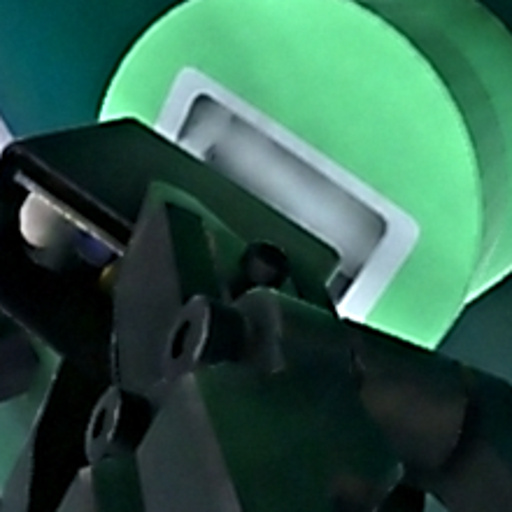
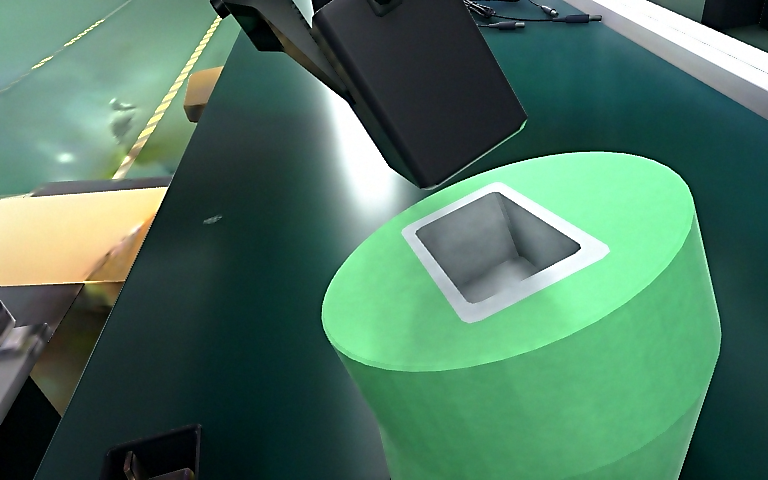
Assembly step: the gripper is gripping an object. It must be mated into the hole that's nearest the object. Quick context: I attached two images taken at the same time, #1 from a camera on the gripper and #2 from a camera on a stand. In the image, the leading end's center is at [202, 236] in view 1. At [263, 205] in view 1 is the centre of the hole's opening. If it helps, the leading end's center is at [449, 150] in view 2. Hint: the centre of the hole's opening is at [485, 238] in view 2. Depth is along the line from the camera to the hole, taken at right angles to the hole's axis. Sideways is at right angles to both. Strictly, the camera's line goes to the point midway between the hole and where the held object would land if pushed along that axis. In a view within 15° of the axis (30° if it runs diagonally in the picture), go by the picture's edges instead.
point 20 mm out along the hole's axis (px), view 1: [217, 228]
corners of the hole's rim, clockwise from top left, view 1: [198, 88], [392, 222], [326, 323], [152, 190]
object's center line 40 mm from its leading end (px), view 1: [101, 300]
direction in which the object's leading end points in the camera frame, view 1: [0.45, -0.18, 0.87]
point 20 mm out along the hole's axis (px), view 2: [458, 170]
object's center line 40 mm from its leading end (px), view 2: [358, 0]
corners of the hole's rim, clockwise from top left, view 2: [413, 231], [495, 189], [586, 248], [471, 306]
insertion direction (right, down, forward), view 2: [0.41, 0.83, 0.38]
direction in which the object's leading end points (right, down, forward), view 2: [0.54, 0.80, 0.26]
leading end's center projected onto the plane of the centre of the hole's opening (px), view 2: [485, 238]
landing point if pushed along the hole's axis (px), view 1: [263, 205]

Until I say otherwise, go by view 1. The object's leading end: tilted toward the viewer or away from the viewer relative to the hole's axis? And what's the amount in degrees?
away, 10°

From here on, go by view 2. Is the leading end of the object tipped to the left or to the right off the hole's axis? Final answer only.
right

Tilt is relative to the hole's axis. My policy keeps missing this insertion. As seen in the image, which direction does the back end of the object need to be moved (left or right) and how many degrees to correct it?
Right, 9 degrees

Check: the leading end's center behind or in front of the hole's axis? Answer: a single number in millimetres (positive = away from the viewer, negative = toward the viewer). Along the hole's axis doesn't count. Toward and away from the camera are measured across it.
0
